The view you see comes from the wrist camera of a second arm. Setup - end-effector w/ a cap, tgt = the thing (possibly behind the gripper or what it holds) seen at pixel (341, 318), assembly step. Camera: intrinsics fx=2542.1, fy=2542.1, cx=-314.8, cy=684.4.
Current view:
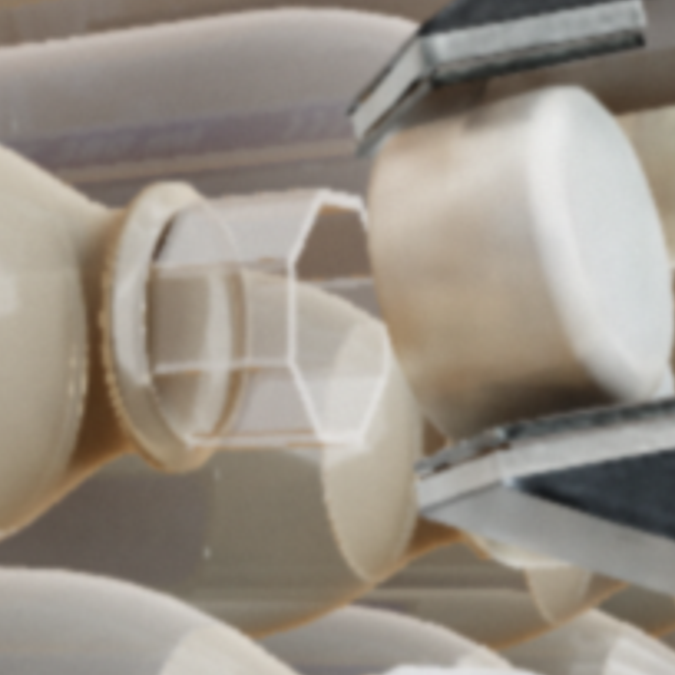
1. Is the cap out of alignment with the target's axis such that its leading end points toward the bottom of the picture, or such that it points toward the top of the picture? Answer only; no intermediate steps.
Down
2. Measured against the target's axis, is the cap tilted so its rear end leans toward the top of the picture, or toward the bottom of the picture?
Up
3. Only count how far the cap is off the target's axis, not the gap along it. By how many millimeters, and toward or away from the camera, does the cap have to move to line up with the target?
3 mm toward the camera.
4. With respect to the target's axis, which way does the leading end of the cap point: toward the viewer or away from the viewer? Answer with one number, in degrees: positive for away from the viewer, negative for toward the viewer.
0
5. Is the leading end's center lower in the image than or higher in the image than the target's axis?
Higher
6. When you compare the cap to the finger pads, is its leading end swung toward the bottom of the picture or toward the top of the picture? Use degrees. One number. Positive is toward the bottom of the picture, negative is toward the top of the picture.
0
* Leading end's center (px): [438, 291]
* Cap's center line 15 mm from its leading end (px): [587, 249]
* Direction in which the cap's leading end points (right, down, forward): [-0.77, 0.17, 0.62]
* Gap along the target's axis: 9 mm
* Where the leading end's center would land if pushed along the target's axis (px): [353, 297]
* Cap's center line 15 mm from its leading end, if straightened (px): [592, 280]
